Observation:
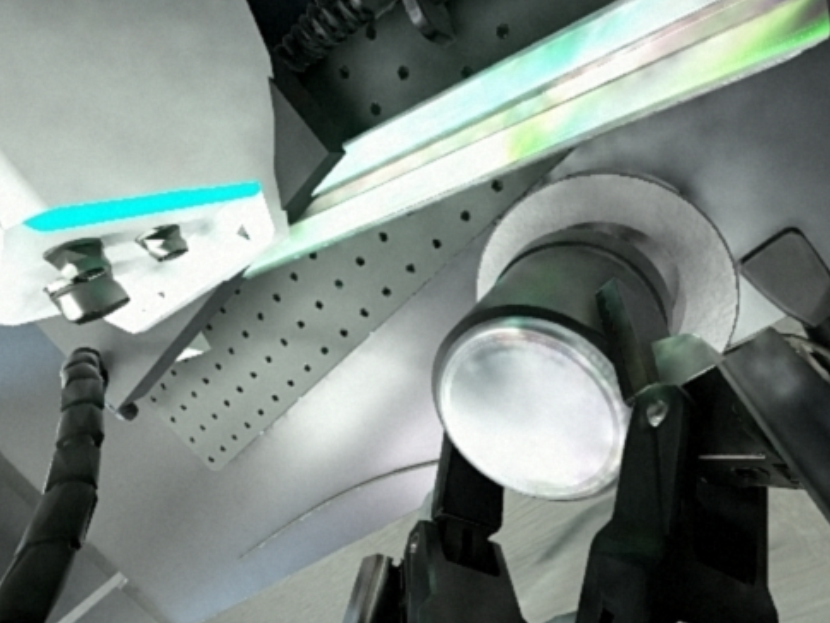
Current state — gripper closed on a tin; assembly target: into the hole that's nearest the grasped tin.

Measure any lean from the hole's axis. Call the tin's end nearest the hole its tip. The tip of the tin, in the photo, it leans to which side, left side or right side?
right
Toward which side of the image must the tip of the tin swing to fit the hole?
Left
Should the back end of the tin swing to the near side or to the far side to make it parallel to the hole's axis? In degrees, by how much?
1 degree to the near side
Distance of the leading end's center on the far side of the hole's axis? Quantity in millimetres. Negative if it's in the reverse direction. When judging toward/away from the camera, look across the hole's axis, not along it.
-1
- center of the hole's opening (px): (595, 304)
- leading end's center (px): (578, 315)
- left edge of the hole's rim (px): (516, 284)
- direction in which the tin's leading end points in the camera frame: [0.34, -0.31, 0.89]
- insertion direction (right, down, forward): [0.27, -0.32, 0.91]
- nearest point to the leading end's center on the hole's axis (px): (592, 320)
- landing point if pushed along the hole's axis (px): (582, 300)
